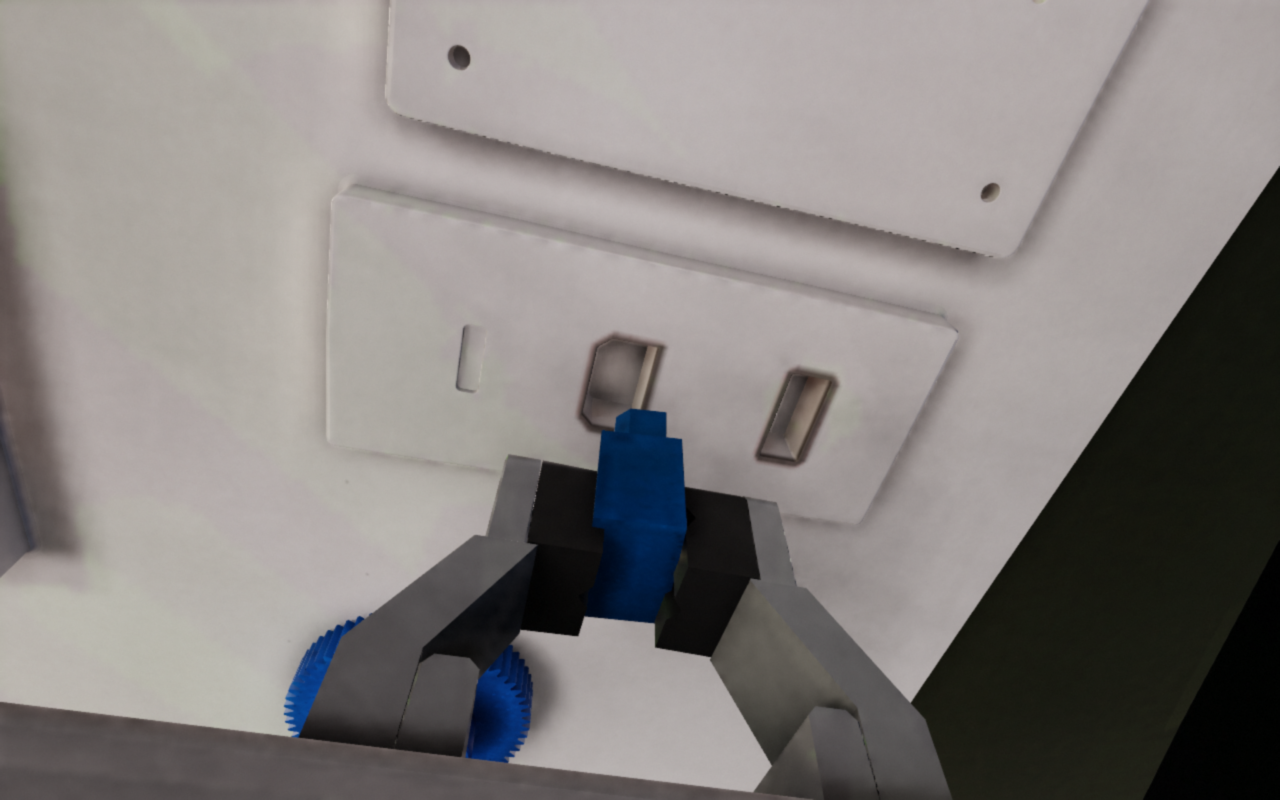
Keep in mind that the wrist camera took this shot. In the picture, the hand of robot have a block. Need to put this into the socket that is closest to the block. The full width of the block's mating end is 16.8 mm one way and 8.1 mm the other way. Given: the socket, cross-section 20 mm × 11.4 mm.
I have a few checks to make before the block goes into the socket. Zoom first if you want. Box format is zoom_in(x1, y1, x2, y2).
zoom_in(400, 280, 810, 690)
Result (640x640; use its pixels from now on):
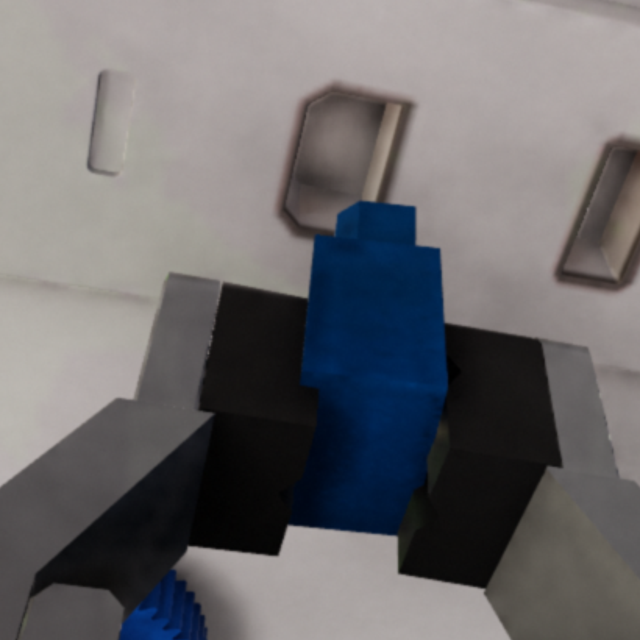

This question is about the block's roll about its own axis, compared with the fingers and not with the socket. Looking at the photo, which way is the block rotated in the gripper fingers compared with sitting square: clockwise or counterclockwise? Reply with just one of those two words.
counterclockwise

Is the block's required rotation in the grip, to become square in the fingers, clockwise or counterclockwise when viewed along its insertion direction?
Clockwise

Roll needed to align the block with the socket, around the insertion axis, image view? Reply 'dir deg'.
cw 6

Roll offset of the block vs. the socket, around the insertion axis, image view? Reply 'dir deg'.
ccw 6

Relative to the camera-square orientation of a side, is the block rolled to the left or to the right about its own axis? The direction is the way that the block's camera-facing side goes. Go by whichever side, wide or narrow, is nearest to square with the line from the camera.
Right

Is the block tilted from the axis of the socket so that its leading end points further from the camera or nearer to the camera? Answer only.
Nearer

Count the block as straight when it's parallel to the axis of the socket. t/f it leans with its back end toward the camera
false

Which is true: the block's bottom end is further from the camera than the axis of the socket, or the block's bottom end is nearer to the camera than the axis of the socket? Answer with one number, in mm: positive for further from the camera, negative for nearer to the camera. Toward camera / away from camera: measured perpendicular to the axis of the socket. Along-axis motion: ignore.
-0.4

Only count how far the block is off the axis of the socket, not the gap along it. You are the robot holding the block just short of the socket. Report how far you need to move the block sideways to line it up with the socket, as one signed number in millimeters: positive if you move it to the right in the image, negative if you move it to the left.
-2.1 mm

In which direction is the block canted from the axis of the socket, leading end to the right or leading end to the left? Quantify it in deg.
Right, 5°

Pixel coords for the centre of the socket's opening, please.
(340, 168)

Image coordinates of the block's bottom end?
(367, 262)

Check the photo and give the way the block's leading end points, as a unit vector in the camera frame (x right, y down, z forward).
[0.02, -0.60, 0.80]

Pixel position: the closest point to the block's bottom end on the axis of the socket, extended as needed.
(348, 268)

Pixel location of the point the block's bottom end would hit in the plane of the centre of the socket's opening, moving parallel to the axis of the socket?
(356, 163)
